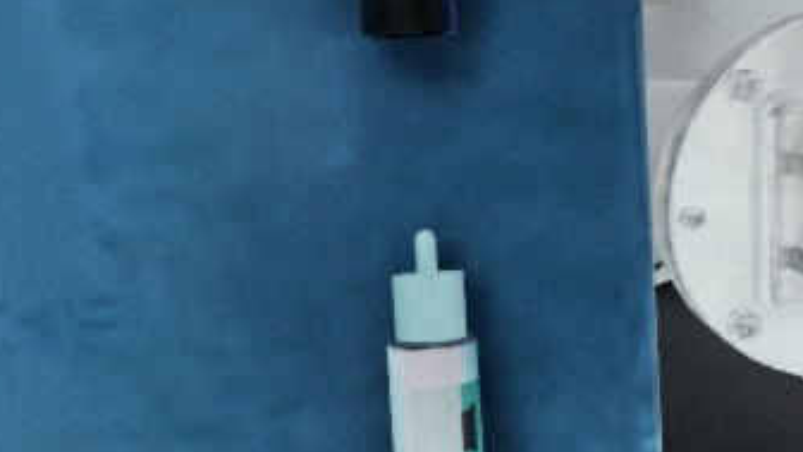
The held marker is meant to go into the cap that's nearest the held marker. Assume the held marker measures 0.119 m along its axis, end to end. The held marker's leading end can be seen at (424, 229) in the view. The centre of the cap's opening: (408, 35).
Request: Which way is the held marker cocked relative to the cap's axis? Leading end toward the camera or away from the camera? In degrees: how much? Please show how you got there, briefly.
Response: Leading end at (424, 229)
30 mm back along its center line: (435, 397)
If it were straight, that would be at (436, 386)
The difference has a component of 13.8 px toward the camera
At about 2.26 px/mm, that's 13.8 / 2.26 = 6.1 mm
Its back end leans asin(6.1 / 30) = 12° that way, so its leading end points away from the camera
So: away, 12°

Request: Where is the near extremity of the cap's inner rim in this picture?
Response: (408, 32)

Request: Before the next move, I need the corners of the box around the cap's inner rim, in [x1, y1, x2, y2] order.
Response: [367, 31, 449, 38]

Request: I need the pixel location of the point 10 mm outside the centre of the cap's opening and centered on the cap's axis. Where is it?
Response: (413, 95)

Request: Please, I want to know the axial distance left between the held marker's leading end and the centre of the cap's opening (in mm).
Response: 33.5 mm

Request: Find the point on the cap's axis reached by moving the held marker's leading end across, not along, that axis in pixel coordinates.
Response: (422, 229)

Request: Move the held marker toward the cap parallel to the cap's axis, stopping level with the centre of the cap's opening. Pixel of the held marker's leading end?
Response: (410, 35)
